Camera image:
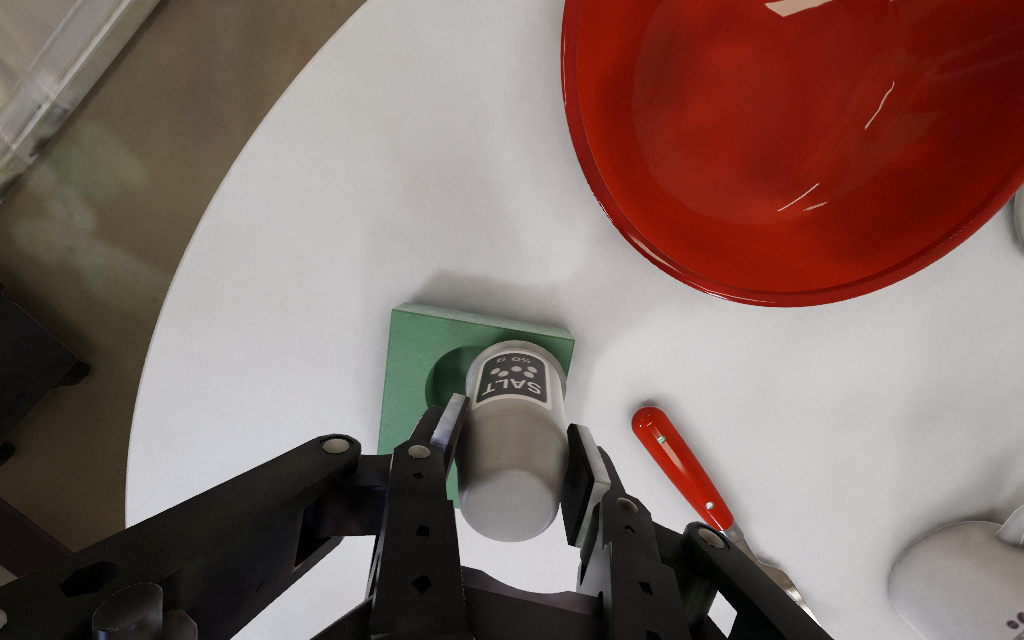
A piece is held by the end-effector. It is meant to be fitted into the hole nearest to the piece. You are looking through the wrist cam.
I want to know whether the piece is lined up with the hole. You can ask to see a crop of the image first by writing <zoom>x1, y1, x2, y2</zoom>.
<zoom>420, 230, 720, 530</zoom>
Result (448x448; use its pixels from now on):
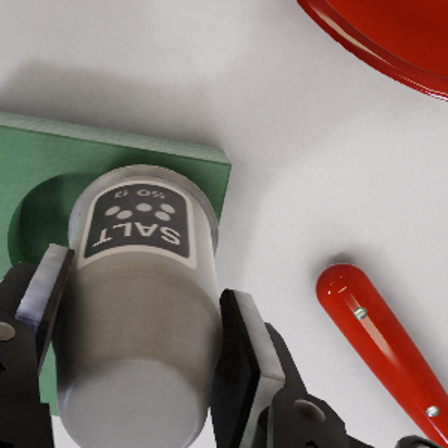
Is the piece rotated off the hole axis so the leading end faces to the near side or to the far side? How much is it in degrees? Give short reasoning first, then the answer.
If it were straight, the piece would be seen about 22° from end-on
It's seen about 28° from end-on
Its tail end leans 28 - 22 = 6° to the far side, so its leading end points to the near side
Answer: 6 deg to the near side
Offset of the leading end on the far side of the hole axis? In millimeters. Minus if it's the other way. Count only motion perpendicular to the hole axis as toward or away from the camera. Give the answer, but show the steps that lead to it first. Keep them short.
Leading end at (143, 232), hole at (83, 245)
Gap along the axis ≈ 4.4 mm
Pushed straight in, it lands at (143, 226)
Its miss has a component of 26.3 px to the near side
Scale that way ≈ 2.89 px/mm
Offset = 26.3 / 2.89 = 9.1 mm
Answer: -9.1
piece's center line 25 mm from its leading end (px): (140, 276)
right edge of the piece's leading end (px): (215, 242)
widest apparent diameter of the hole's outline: 153 px
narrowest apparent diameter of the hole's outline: 141 px
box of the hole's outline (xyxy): [7, 172, 159, 314]
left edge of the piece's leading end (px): (70, 221)
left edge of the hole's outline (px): (7, 234)
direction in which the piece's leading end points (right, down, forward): [0.04, -0.30, 0.95]
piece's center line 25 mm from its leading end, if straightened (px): (143, 268)
